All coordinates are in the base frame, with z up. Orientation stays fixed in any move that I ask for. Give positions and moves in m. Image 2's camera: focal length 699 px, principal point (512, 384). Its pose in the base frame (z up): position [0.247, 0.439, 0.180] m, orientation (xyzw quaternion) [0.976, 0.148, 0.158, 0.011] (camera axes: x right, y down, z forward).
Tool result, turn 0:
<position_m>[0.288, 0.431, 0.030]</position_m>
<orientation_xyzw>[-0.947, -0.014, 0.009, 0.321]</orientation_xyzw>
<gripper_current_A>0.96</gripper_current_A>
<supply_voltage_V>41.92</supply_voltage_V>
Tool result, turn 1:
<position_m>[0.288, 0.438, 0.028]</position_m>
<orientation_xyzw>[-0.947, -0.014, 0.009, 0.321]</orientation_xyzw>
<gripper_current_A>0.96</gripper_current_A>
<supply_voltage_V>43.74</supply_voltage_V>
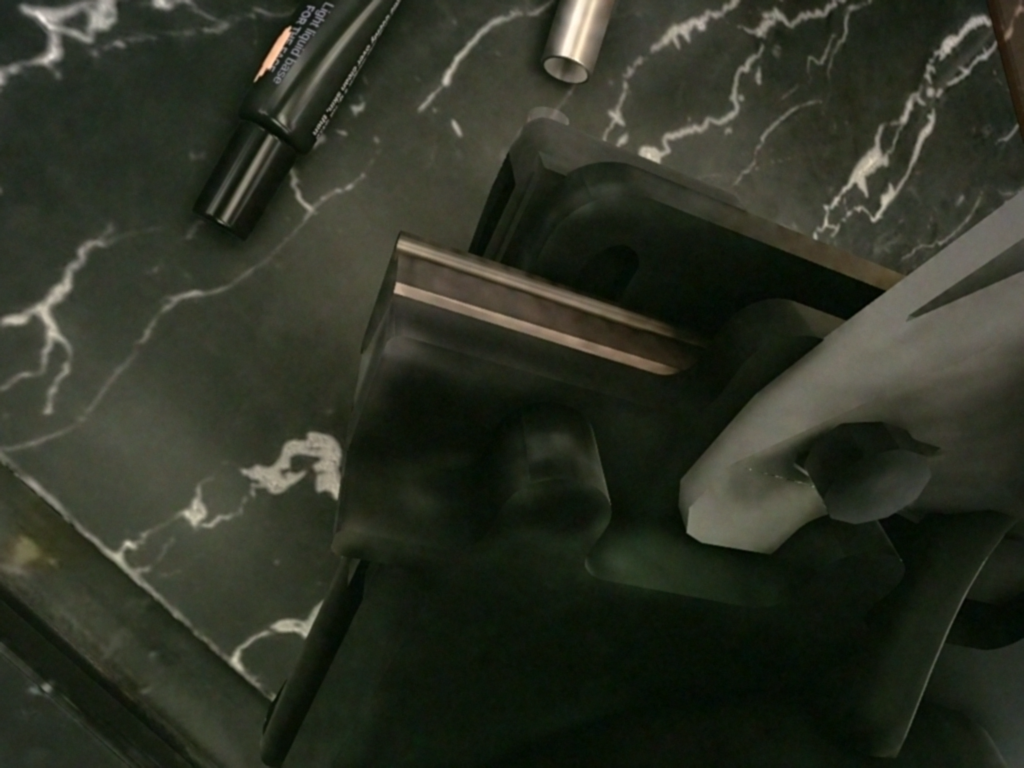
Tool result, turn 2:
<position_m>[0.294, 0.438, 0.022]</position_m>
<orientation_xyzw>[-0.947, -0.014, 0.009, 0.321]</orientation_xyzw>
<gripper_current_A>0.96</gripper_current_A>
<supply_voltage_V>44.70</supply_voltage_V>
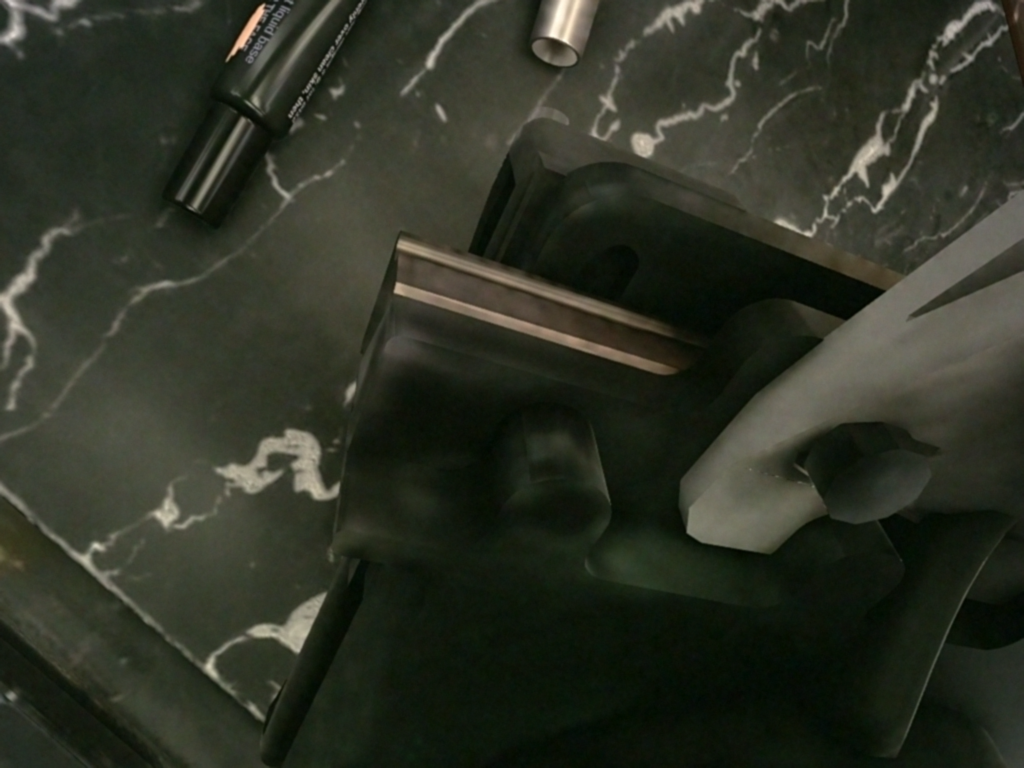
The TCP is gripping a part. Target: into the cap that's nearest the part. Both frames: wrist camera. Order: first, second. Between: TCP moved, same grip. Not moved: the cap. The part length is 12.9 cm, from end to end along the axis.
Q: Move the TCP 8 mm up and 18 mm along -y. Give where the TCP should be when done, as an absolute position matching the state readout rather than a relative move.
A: [0.294, 0.420, 0.030]
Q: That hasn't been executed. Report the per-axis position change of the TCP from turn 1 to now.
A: [0.006, 0.000, -0.006]
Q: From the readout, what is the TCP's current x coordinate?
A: 0.294 m
